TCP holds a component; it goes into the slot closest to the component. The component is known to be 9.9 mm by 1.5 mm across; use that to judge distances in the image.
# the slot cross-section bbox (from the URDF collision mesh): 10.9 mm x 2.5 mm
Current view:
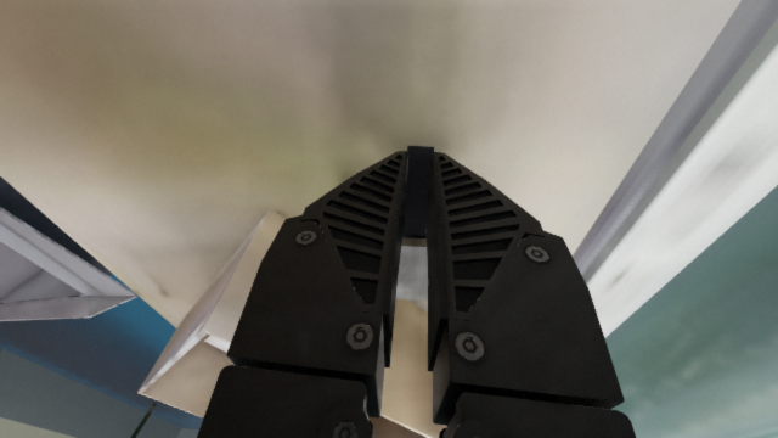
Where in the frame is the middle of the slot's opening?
(413, 235)
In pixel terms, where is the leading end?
(414, 234)
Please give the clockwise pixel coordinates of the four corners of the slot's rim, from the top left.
(401, 233), (426, 234), (426, 238), (401, 237)
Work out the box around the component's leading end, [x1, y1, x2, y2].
[403, 232, 425, 236]
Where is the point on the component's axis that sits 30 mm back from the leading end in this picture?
(419, 167)
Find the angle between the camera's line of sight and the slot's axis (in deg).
46.4°
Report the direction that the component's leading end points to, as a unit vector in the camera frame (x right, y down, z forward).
[-0.02, 0.90, 0.43]
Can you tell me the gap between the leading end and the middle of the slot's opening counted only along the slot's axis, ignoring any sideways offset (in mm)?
1 mm
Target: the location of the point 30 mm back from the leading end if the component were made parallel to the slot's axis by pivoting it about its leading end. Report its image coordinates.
(418, 174)
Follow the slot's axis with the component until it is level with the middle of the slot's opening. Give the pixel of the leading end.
(414, 236)
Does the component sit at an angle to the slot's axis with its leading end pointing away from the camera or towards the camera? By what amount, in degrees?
Towards, 14.5°
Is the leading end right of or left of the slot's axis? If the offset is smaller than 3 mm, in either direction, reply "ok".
ok
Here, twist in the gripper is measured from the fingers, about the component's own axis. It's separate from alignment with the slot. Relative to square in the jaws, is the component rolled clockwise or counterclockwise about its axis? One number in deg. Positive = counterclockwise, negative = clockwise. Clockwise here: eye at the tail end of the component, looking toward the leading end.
-8.7
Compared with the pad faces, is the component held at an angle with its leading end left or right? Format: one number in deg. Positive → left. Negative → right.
-0.1
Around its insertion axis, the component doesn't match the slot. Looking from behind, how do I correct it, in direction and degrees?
Counter-clockwise by 10.6°
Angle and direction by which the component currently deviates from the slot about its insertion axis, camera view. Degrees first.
10.6° clockwise
